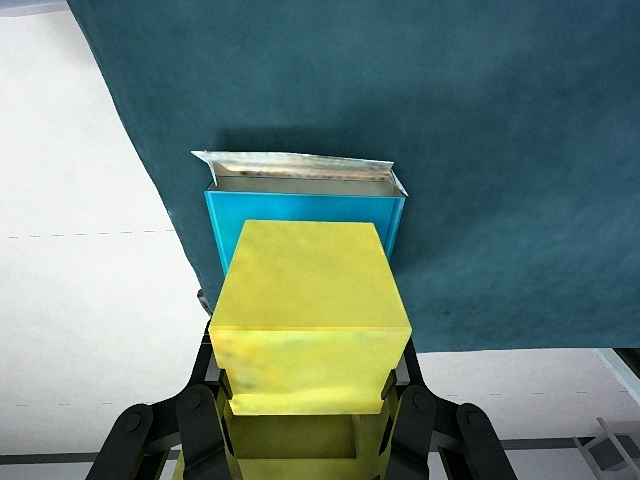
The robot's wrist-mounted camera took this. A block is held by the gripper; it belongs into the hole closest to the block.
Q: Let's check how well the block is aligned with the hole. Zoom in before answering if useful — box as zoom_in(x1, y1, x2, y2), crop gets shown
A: zoom_in(80, 120, 440, 480)
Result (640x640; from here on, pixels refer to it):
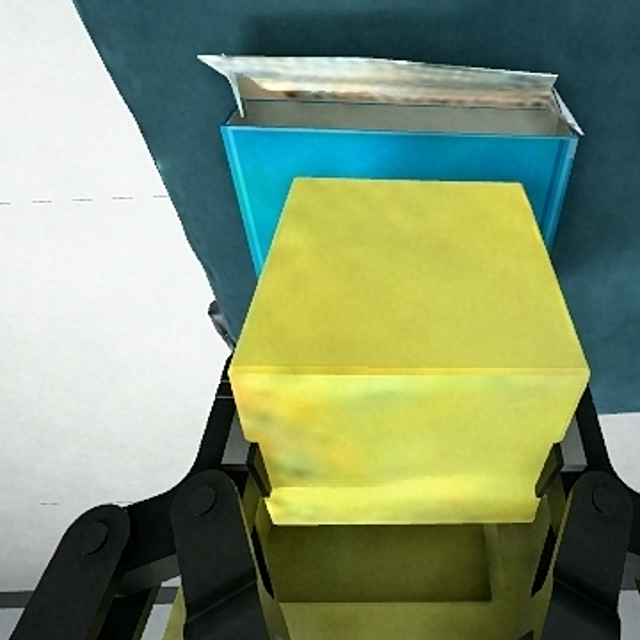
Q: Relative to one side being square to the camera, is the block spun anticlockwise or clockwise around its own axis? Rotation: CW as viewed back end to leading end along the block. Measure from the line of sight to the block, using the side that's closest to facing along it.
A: anticlockwise
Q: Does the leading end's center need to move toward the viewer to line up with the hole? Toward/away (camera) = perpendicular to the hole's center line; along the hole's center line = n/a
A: yes
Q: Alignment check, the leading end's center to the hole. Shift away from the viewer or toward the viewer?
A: toward
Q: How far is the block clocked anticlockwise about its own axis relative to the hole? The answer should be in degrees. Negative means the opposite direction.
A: +1
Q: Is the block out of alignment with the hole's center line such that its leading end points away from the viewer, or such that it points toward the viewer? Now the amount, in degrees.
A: toward, 1°
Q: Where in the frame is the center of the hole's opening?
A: (378, 465)
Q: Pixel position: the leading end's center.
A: (405, 410)
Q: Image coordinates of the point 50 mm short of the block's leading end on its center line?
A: (409, 306)
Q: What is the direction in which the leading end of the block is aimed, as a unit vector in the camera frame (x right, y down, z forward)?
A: [-0.05, 0.81, 0.59]
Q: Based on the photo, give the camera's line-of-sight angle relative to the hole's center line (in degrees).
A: 25°
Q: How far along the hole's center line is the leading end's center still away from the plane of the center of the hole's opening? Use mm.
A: 11.9 mm
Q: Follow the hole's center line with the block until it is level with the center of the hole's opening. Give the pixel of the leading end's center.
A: (404, 429)
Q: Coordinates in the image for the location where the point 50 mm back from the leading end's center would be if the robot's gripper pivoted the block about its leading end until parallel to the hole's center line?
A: (408, 310)
